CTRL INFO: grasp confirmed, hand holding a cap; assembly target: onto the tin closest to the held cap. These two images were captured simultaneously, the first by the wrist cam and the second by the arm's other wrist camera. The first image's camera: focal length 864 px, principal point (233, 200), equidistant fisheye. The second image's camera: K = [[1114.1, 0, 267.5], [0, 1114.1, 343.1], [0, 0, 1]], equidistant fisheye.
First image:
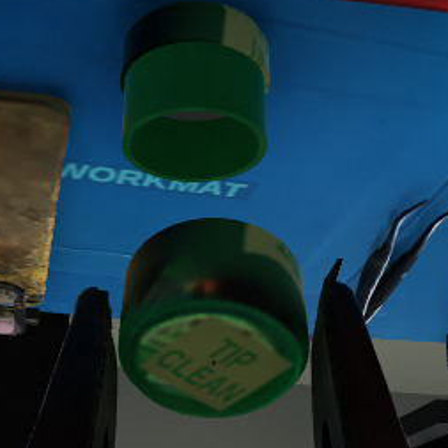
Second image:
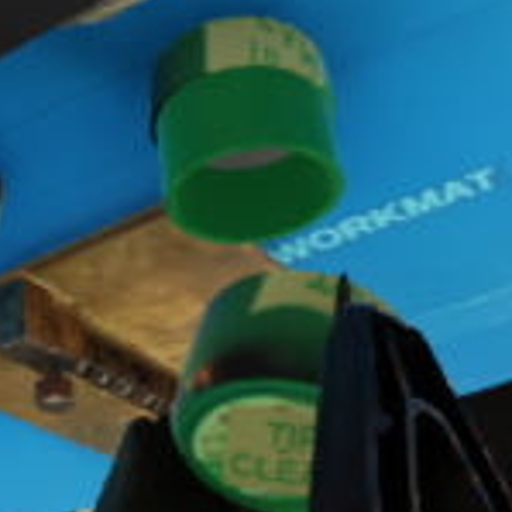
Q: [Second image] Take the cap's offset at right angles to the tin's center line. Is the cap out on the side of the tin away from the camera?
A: No
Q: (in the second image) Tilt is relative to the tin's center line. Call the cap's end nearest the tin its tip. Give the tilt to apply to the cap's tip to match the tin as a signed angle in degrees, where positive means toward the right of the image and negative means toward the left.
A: -16°
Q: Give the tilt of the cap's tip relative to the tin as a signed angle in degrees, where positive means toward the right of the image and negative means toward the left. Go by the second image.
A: +16°
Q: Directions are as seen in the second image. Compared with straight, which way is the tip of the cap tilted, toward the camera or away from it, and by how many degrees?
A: Away from the camera, 22°
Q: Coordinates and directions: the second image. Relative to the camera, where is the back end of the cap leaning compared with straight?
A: Toward the camera
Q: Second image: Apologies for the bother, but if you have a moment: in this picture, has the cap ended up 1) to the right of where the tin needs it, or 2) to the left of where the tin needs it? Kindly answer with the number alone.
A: 1
